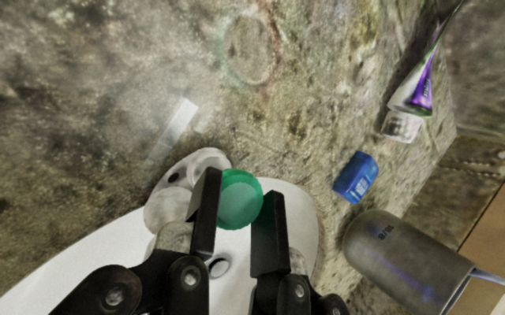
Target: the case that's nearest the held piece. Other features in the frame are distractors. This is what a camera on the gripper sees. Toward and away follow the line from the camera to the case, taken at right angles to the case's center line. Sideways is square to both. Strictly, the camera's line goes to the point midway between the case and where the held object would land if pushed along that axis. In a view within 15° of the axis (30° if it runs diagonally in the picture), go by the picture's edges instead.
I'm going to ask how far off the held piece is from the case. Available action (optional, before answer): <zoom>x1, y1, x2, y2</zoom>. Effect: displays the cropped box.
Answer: <zoom>160, 130, 280, 250</zoom>
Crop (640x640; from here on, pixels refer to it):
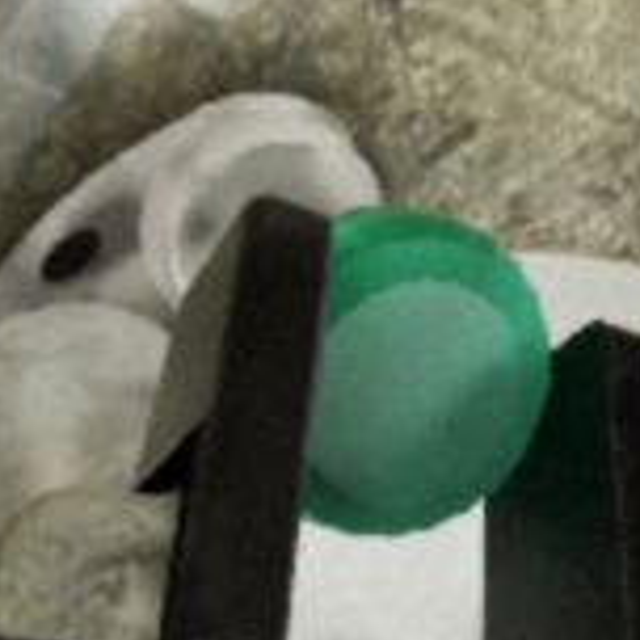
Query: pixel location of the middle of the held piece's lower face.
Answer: (381, 358)
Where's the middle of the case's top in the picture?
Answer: (276, 240)
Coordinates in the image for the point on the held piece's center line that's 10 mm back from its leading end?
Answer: (415, 394)
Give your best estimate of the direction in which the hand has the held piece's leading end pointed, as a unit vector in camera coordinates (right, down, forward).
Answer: [-0.40, -0.16, 0.90]
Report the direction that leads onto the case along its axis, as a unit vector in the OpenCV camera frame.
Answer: [-0.51, -0.35, 0.79]
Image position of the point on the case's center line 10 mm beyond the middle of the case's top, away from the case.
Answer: (310, 278)
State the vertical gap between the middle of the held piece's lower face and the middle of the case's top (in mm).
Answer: 23.8 mm
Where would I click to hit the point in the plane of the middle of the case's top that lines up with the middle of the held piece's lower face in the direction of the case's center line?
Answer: (291, 257)
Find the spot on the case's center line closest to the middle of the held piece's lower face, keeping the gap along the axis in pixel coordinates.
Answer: (365, 340)
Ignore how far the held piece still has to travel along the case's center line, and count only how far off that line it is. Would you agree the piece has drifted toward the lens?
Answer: No
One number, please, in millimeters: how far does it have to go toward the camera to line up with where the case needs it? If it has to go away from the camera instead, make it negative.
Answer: +3.0 mm
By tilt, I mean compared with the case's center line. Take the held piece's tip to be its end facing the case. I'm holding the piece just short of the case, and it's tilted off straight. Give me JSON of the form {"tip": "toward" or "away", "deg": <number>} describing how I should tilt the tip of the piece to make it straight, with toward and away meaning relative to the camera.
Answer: {"tip": "toward", "deg": 14}
